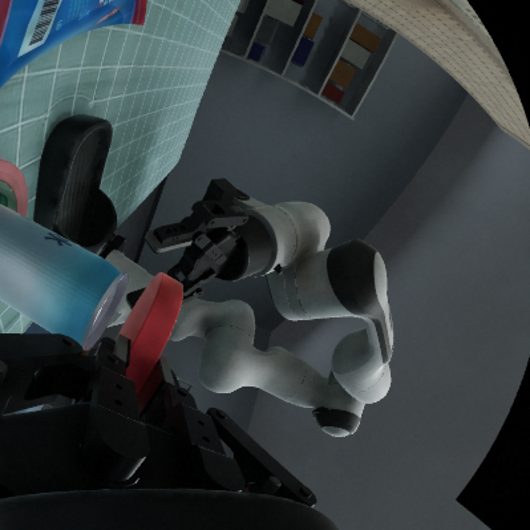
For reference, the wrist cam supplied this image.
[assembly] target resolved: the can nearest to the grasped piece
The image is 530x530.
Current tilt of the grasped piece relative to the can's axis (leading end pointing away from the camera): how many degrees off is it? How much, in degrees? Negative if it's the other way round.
-10
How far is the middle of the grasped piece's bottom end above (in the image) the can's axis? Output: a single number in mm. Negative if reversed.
-8.0
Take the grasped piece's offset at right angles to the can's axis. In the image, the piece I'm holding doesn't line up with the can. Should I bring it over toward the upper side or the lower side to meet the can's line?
upper
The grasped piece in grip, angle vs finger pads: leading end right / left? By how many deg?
Left, 89 degrees
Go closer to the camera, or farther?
Closer.
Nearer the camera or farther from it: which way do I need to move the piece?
Nearer the camera.
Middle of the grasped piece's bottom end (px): (124, 337)
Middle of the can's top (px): (107, 313)
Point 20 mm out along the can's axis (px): (139, 330)
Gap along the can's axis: 12.5 mm
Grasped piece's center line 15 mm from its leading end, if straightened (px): (144, 348)
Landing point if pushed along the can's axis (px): (107, 327)
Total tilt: 10 degrees
